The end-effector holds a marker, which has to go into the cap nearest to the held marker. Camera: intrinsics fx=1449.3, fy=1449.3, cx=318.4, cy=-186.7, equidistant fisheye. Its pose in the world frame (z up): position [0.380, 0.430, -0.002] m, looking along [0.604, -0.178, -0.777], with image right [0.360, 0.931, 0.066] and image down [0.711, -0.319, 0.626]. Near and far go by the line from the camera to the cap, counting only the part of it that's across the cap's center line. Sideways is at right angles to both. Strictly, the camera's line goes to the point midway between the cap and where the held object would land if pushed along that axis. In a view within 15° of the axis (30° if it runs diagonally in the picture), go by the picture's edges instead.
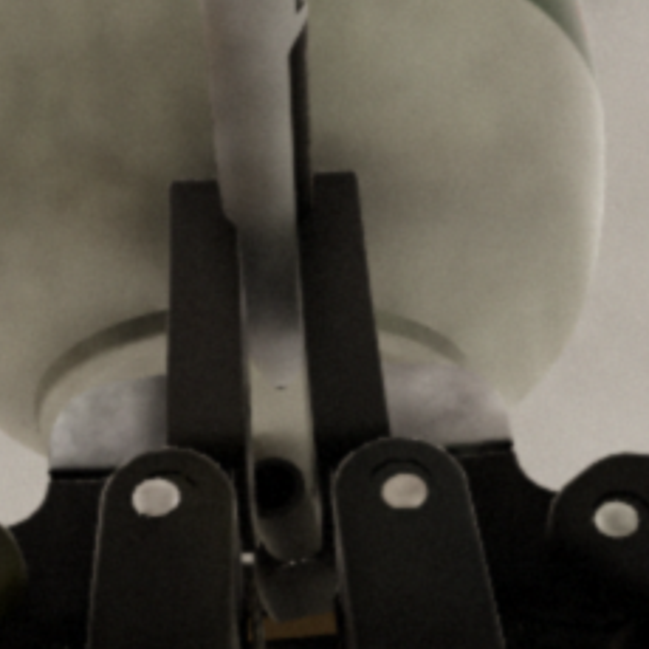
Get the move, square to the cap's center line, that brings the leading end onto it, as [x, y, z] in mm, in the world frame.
[-1.3, -6.9, 1.7]
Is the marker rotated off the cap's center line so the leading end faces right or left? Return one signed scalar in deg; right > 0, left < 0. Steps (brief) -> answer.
Leading end at (280, 388)
50 mm back along its center line: (264, 163)
If it were straight, that would be at (186, 165)
The difference has a component of 71.8 px right
At about 9.56 px/mm, that's 71.8 / 9.56 = 7.5 mm
Its rear end leans asin(7.5 / 50) = 9° that way, so its leading end points left
Answer: -9
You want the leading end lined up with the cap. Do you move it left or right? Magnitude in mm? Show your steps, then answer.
Leading end at (280, 388), cap at (270, 487)
Gap along the axis ≈ 26.7 mm
Pushed straight in, it lands at (317, 470)
Its miss has a component of 49.0 px right
Scale that way ≈ 6.85 px/mm
Offset = 49.0 / 6.85 = 7.2 mm
Answer: 7.2 mm left
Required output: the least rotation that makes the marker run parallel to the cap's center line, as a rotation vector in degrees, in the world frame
[0, -1, 9]
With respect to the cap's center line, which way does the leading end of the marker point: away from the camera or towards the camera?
Away
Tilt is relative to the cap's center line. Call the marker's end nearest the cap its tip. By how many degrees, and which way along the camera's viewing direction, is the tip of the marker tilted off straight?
4° away from the camera
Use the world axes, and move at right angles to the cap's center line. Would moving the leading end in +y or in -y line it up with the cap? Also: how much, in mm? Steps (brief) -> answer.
Move right ≈ -7.2 mm, along [0.18, 0.93, -0.33]
Move away from the camera ≈ 0.7 mm, along [-0.06, -0.33, -0.94]
y: -7.2 × 0.93 + 0.7 × -0.33 = -6.9 mm
Answer: 6.9 mm -y
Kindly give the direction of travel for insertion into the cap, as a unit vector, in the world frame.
[0.98, -0.19, 0.01]
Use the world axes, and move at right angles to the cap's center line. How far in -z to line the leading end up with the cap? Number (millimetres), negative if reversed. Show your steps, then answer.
Move right ≈ -7.2 mm, along [0.18, 0.93, -0.33]
Move away from the camera ≈ 0.7 mm, along [-0.06, -0.33, -0.94]
z: -7.2 × -0.33 + 0.7 × -0.94 = 1.7 mm
Answer: -1.7
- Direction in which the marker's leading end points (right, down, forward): [0.01, 0.77, 0.63]
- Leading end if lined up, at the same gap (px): (228, 406)
